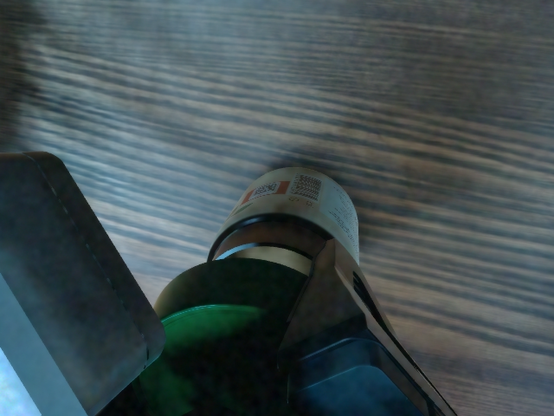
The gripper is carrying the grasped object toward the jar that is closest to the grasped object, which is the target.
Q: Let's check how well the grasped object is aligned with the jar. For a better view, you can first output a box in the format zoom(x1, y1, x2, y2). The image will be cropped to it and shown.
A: zoom(120, 86, 450, 416)
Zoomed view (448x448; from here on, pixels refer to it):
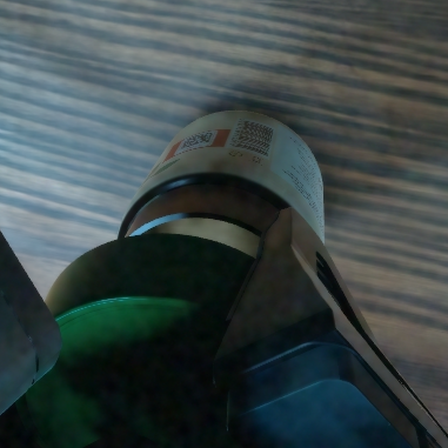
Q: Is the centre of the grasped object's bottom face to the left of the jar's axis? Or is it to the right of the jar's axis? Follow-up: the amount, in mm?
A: 3.4 mm left
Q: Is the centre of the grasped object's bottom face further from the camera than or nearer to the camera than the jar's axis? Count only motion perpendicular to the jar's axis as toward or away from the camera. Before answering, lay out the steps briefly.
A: Leading end at [177, 347], jar at [204, 304]
Gap along the axis ≈ 28.1 mm
Pushed straight on, it lands at [198, 282]
Its miss has a component of 18.6 px nearer to the camera
Scale that way ≈ 2.9 px/mm
Offset = 18.6 / 2.9 = 6.4 mm
Answer: nearer
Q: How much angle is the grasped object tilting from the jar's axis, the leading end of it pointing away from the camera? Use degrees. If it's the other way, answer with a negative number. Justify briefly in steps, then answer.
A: If it were straight, the grasped object would be seen about 41° from end-on
It's seen about 45° from end-on
Its back end leans 45 - 41 = 4° further from the camera, so its leading end points nearer to the camera
Answer: -4
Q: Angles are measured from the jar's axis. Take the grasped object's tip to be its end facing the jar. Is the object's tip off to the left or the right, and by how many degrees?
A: The left, 5°
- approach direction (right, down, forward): [0.17, -0.39, 0.91]
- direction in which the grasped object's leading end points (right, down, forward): [0.11, -0.48, 0.87]
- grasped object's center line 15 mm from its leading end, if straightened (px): [162, 390]
